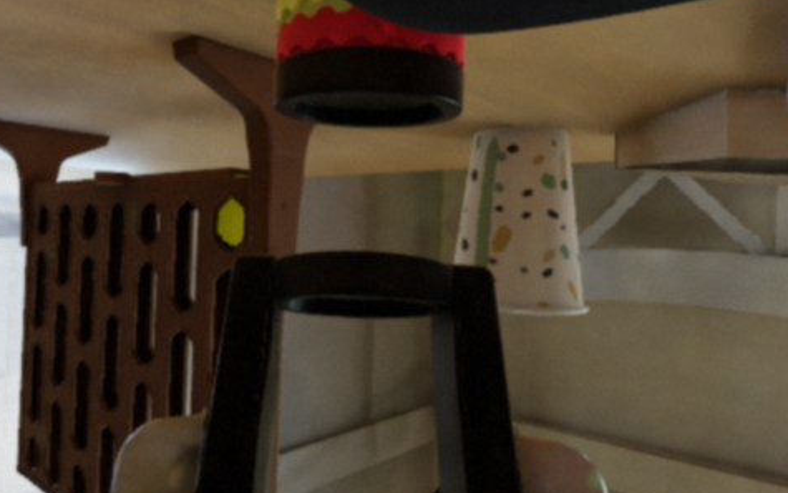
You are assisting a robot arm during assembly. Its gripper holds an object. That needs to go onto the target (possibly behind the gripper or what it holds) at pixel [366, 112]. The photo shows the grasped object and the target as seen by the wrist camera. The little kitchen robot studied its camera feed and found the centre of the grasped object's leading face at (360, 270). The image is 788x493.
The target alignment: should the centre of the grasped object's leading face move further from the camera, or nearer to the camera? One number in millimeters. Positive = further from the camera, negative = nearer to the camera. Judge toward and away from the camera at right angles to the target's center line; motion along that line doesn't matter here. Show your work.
Leading end at (360, 270), target at (366, 112)
Gap along the axis ≈ 26.8 mm
Pushed straight on, it lands at (365, 111)
Its miss has a component of 1.8 px nearer to the camera
Scale that way ≈ 1.19 px/mm
Offset = 1.8 / 1.19 = 1.5 mm
Answer: 1.5
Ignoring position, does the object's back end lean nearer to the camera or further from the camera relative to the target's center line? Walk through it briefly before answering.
If it were straight, the object would be seen about 93° from end-on
It's seen about 79° from end-on
Its back end leans 93 - 79 = 14° nearer to the camera, so its leading end points further from the camera
Answer: nearer
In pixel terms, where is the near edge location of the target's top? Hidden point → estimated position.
(367, 90)
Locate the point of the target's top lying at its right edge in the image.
(462, 115)
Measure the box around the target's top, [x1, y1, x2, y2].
[274, 90, 462, 129]
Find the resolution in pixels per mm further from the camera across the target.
1.2
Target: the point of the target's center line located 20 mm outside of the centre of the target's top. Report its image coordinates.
(362, 229)
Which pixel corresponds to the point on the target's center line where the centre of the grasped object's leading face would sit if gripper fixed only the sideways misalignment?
(361, 269)
